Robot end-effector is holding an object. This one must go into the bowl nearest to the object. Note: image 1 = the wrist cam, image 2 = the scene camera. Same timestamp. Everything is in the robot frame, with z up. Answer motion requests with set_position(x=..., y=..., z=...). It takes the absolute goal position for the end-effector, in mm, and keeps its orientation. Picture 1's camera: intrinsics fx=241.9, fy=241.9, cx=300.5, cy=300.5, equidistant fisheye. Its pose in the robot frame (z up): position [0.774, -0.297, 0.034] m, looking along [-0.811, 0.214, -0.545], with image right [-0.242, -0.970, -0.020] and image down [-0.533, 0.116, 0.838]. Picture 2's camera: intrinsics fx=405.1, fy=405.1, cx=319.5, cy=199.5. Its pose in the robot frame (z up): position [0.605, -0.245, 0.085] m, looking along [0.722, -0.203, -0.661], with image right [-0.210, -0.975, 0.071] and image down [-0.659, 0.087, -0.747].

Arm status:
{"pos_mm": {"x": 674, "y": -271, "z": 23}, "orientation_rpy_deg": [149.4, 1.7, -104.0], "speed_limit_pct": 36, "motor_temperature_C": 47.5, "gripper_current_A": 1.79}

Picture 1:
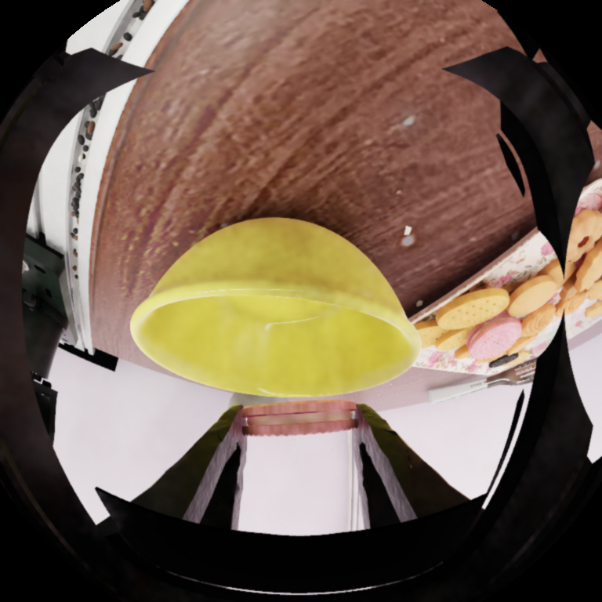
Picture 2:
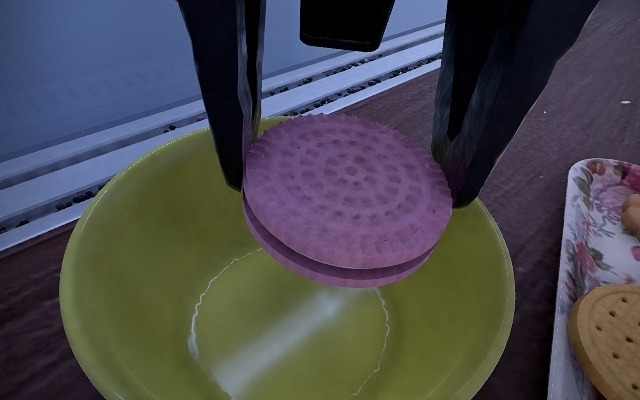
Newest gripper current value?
1.79 A
